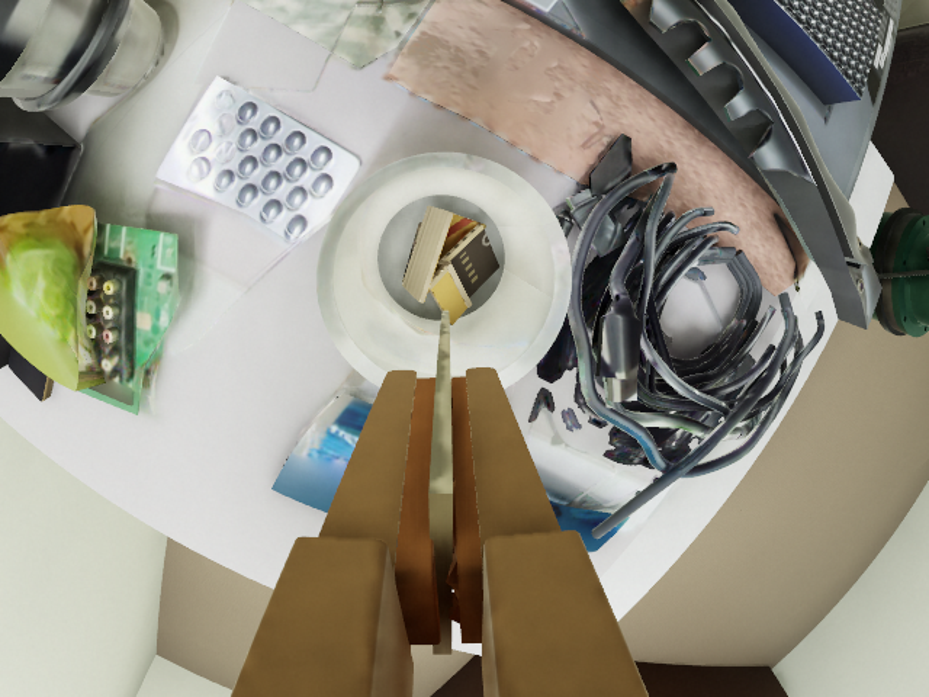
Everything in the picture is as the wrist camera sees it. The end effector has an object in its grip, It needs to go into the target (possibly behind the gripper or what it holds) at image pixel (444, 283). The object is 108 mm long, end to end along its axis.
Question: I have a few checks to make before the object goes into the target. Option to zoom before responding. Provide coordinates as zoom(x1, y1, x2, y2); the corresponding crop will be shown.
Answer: zoom(230, 50, 760, 580)
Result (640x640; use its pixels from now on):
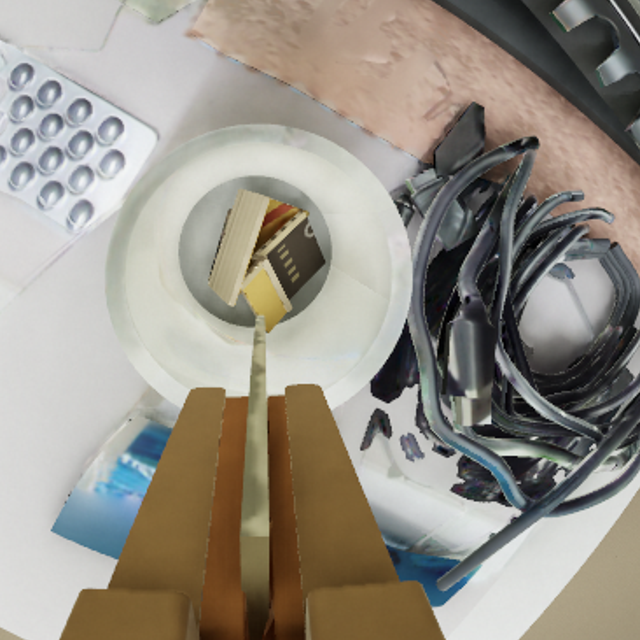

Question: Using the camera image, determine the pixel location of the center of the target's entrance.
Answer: (259, 282)

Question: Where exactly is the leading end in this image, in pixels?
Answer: (260, 317)

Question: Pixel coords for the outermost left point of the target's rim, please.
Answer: (109, 286)

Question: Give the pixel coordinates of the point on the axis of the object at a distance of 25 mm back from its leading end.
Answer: (260, 340)

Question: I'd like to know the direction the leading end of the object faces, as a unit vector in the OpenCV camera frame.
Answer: [-0.04, -0.28, 0.96]

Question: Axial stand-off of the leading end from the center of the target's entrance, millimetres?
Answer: Can't tell exactly from nearly end-on: roughly 0 to 9 mm. A side view would help.

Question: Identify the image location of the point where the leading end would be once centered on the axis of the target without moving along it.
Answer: (259, 284)

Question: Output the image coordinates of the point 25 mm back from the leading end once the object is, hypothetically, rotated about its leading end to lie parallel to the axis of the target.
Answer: (263, 343)

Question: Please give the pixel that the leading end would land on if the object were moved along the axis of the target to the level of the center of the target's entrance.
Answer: (260, 314)

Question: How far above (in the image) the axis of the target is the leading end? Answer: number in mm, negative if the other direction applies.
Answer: -8.5

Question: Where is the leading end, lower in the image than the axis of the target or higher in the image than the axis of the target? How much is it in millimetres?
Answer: 8.5 mm lower

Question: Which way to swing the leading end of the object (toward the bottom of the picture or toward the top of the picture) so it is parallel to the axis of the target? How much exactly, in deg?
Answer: 1.3 degrees up

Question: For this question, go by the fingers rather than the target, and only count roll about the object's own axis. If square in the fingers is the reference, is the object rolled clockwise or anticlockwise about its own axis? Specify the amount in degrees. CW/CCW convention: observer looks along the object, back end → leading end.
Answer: 2.5 degrees clockwise

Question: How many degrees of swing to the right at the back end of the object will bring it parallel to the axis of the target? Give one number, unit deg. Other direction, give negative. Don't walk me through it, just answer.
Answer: 1.7

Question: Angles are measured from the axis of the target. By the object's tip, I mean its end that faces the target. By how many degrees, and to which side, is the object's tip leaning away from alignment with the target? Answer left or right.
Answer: 1.7 degrees, right

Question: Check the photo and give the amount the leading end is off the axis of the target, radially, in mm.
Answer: 8.5
